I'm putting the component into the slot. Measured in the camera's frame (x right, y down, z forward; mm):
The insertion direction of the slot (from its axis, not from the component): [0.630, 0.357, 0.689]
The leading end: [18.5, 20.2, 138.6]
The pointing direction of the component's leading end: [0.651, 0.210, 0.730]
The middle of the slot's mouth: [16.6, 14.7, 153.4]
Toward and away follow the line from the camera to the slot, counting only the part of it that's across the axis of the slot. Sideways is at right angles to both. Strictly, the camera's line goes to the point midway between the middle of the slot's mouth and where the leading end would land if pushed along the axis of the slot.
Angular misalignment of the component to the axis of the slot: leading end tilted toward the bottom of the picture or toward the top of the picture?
Up

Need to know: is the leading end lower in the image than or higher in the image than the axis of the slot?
Lower

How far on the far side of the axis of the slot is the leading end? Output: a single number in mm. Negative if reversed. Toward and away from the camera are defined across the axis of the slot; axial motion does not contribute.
-13.4

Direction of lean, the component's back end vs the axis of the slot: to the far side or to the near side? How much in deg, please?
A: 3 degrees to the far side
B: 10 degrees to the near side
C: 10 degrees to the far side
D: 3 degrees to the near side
D
